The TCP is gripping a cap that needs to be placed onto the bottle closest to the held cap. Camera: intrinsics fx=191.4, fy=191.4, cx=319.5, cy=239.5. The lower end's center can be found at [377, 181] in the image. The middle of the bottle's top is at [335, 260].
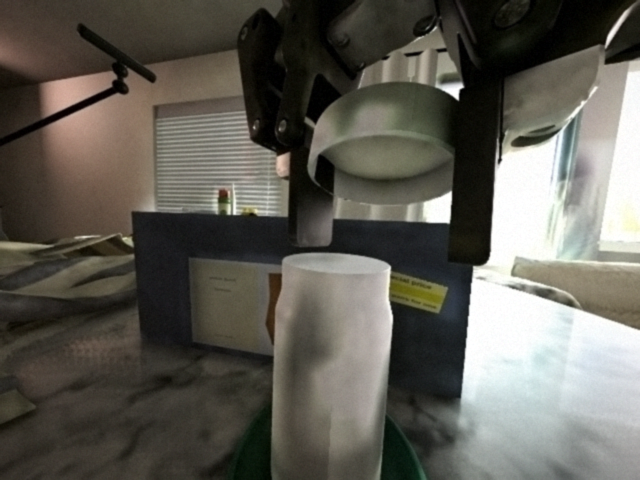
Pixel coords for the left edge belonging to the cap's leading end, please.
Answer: [308, 175]
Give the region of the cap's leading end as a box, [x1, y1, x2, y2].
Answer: [307, 130, 466, 206]
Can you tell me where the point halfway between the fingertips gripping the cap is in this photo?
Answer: [368, 257]
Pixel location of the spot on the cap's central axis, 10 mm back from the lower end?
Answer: [381, 154]
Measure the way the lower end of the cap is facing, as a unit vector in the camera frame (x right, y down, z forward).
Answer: [-0.17, 0.98, -0.13]
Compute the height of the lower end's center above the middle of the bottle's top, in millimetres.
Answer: 30.5
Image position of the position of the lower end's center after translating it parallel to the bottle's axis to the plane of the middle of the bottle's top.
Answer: [371, 267]
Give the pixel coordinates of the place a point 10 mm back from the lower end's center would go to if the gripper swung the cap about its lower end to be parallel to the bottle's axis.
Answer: [379, 151]
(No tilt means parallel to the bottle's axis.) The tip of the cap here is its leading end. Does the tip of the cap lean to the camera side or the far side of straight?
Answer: It leans to the camera side, by 13°.
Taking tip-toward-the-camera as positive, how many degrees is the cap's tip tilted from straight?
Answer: 13 degrees
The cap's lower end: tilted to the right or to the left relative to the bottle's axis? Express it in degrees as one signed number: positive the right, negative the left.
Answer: -5
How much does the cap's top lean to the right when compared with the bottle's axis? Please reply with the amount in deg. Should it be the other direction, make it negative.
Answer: 5
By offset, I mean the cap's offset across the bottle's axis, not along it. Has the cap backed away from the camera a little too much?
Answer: No
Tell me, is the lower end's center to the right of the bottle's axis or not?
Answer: Yes
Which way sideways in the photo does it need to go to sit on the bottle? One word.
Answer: left
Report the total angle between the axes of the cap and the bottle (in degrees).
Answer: 14
